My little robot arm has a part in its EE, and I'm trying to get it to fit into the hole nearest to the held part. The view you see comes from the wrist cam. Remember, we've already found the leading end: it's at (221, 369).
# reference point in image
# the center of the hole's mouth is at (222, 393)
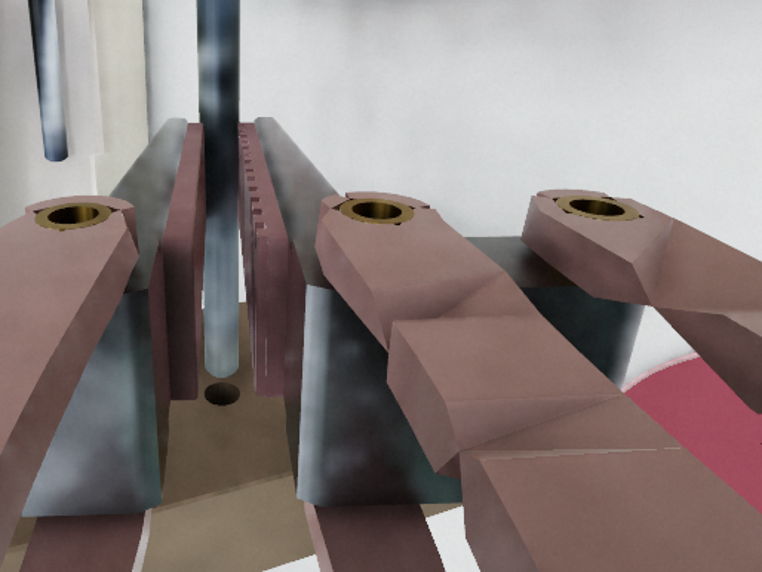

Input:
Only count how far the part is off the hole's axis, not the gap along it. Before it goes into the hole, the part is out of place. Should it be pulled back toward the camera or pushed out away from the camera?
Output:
Pulled back
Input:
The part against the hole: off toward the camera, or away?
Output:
away
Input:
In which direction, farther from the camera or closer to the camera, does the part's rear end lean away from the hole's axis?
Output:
closer
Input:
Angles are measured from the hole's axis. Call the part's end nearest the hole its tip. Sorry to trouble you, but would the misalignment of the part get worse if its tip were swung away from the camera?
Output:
Yes
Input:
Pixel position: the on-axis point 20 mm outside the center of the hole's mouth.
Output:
(222, 318)
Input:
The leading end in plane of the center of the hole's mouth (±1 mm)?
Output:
no
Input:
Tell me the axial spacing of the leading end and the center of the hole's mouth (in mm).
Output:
5 mm
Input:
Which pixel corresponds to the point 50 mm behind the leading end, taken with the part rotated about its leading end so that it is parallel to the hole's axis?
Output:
(222, 160)
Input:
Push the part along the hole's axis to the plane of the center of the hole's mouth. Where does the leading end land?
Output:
(221, 386)
